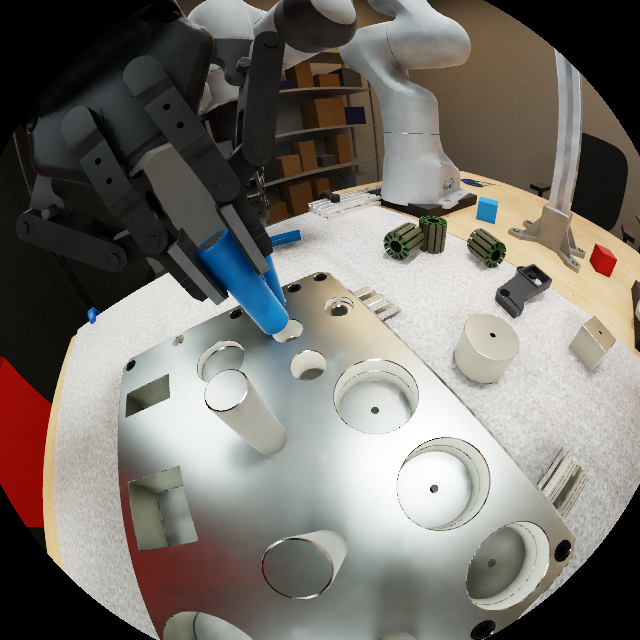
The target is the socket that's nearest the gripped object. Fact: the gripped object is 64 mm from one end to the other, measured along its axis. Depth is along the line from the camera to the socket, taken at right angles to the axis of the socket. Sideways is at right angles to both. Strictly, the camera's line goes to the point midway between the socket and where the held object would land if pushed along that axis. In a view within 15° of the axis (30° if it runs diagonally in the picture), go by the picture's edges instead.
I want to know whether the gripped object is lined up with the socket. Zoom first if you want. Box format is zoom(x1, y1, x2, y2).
zoom(150, 200, 330, 380)
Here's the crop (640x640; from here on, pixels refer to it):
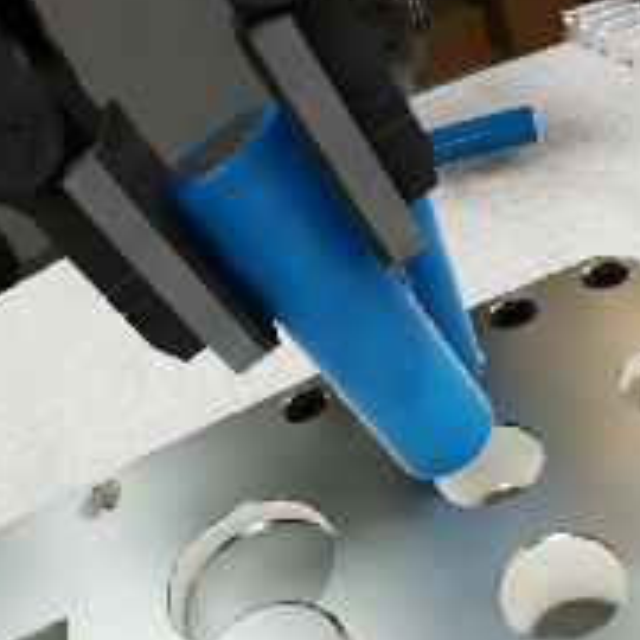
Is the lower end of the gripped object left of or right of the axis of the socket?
Left
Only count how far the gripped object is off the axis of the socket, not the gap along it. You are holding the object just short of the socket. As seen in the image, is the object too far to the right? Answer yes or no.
No
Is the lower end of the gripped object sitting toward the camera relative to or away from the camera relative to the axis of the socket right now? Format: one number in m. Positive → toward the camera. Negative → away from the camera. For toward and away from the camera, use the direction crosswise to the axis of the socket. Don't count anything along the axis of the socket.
-0.006
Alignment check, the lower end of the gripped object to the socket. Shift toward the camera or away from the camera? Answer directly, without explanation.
Toward
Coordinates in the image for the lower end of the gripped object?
(447, 436)
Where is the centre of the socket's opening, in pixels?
(488, 463)
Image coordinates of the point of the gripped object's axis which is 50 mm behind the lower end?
(276, 218)
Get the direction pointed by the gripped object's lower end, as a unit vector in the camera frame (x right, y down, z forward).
[0.36, 0.60, 0.72]
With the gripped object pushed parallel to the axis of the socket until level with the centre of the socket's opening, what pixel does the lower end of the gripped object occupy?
(452, 450)
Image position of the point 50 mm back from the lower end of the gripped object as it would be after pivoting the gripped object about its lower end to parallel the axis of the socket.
(355, 175)
